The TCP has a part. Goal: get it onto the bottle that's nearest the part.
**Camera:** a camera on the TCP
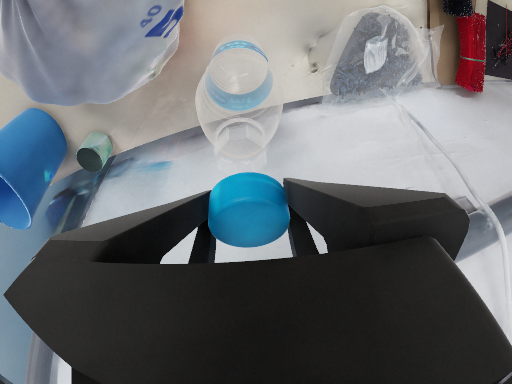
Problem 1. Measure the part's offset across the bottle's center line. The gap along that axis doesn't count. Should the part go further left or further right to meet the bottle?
left
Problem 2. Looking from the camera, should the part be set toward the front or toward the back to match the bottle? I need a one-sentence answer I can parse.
It should be set toward the front.
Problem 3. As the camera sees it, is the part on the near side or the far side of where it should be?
the far side
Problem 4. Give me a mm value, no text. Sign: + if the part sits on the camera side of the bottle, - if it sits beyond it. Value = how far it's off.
-3
